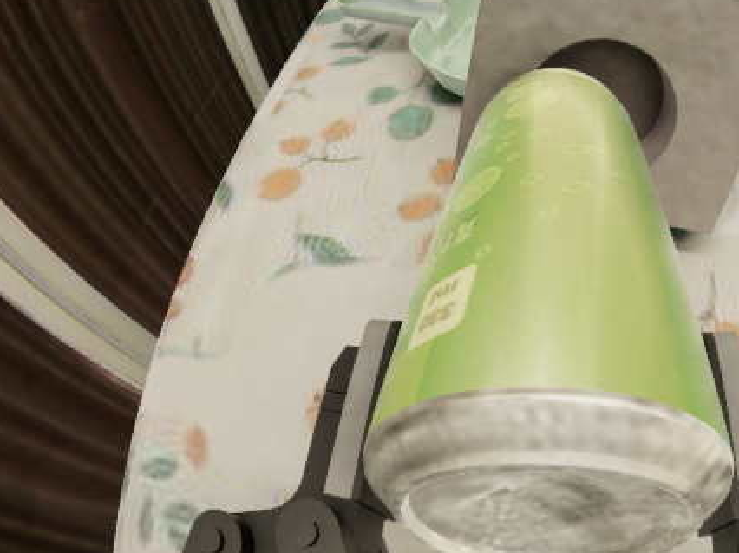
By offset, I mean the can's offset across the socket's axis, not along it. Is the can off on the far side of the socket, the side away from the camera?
Yes
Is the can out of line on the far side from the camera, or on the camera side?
On the far side from the camera, 5.5 mm.
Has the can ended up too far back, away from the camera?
Yes
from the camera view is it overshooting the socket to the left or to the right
to the left
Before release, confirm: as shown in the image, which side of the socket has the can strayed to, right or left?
Left
